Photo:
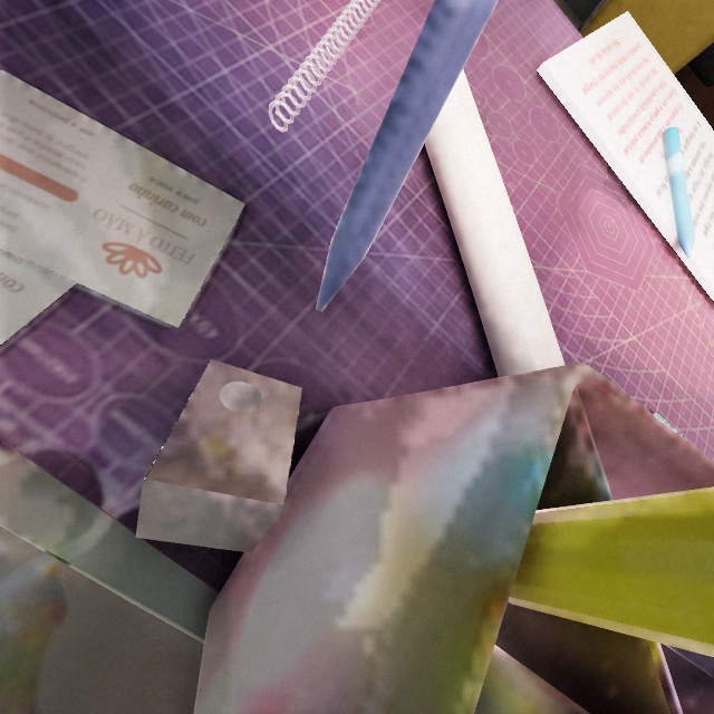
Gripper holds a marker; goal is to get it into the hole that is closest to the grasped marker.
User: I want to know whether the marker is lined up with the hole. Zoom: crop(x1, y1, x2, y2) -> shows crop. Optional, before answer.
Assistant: crop(70, 210, 410, 550)
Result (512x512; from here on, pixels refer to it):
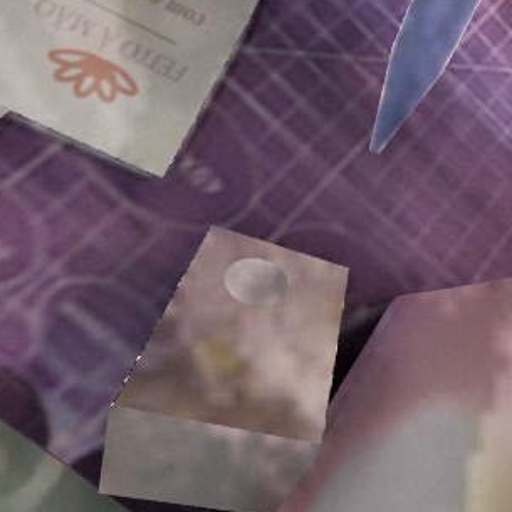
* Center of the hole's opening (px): (257, 281)
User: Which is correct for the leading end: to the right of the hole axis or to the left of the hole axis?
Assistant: Right
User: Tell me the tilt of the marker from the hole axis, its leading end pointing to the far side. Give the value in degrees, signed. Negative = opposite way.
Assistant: 1
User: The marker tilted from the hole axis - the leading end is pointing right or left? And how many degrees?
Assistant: 0°
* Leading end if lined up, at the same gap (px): (313, 133)
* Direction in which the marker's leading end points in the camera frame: [-0.44, 0.70, 0.56]
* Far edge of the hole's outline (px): (267, 260)
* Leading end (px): (374, 150)
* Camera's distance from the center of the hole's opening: 8.2 cm
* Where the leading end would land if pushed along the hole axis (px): (309, 286)
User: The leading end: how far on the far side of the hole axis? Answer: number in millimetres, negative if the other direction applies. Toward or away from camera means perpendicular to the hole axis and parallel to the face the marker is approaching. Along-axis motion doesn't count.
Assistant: 3.0
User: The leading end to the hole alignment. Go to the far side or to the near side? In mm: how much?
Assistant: 3.0 mm to the near side
